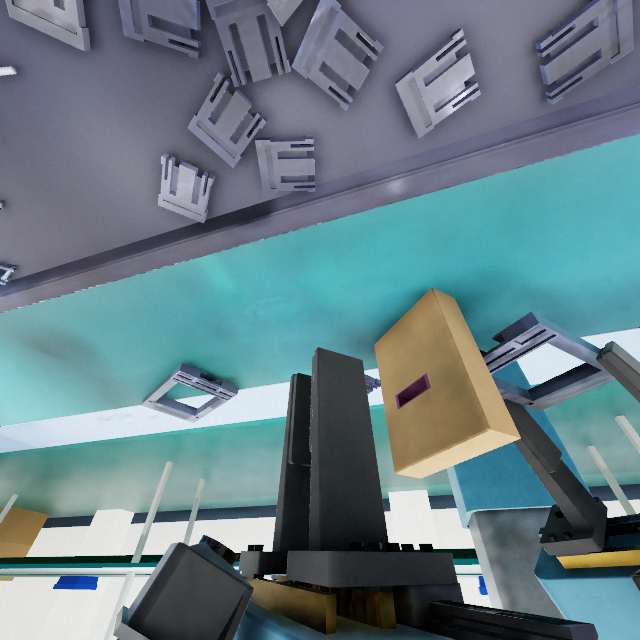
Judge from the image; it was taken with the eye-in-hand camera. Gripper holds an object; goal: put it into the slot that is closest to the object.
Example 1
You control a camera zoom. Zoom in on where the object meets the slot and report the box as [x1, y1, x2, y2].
[320, 340, 450, 470]
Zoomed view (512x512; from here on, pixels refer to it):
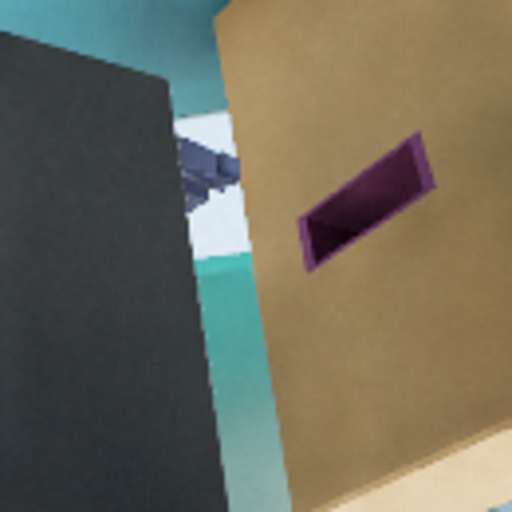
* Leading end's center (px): [196, 197]
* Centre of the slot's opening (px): [361, 204]
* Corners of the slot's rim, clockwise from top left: [305, 217], [409, 141], [423, 190], [315, 264]
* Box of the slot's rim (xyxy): [305, 141, 423, 264]
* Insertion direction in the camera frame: [0.89, 0.32, 0.32]
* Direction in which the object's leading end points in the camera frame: [0.87, 0.42, 0.25]
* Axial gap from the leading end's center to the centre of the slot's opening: 26.9 mm
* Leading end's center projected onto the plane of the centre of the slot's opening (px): [362, 245]
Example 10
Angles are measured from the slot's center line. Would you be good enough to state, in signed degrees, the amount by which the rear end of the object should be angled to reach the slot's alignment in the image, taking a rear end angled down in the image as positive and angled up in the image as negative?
+6.3°
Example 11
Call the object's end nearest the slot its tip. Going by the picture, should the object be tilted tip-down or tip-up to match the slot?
tip-up
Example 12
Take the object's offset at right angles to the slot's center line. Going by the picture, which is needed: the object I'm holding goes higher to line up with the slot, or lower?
higher
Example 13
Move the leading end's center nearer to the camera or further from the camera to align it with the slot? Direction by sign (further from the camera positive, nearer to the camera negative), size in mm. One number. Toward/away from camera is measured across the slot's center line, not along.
2.1
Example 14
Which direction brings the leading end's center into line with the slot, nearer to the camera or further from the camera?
Further
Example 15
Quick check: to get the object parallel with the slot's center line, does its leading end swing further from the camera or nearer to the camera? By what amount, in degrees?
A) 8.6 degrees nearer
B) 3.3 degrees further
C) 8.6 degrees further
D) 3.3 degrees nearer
B
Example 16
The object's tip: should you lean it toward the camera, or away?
away
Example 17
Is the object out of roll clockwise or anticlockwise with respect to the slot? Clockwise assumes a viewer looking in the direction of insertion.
Clockwise
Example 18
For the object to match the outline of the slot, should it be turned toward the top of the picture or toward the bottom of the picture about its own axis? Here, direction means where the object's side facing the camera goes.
Up
